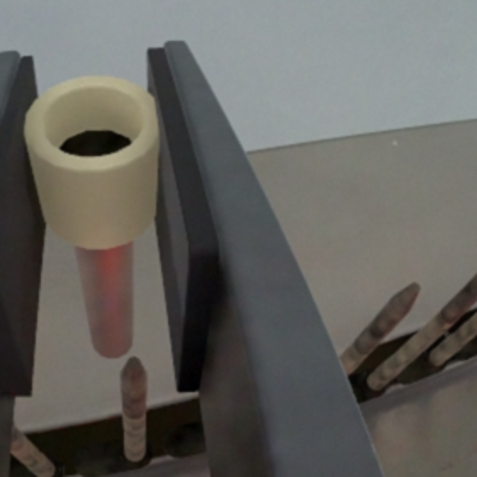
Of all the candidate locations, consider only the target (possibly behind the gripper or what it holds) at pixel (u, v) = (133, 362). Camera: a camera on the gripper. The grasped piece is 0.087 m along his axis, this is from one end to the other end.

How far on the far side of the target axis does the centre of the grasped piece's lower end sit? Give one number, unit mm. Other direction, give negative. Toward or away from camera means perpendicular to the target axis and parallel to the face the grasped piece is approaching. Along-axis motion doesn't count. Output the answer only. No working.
5.5
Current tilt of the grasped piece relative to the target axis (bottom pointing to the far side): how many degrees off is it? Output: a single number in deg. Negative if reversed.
1
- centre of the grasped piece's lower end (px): (112, 339)
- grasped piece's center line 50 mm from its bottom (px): (104, 247)
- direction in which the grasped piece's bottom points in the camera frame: [0.02, 0.56, 0.83]
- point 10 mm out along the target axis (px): (133, 350)
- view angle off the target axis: 20°
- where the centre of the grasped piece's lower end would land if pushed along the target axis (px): (113, 347)
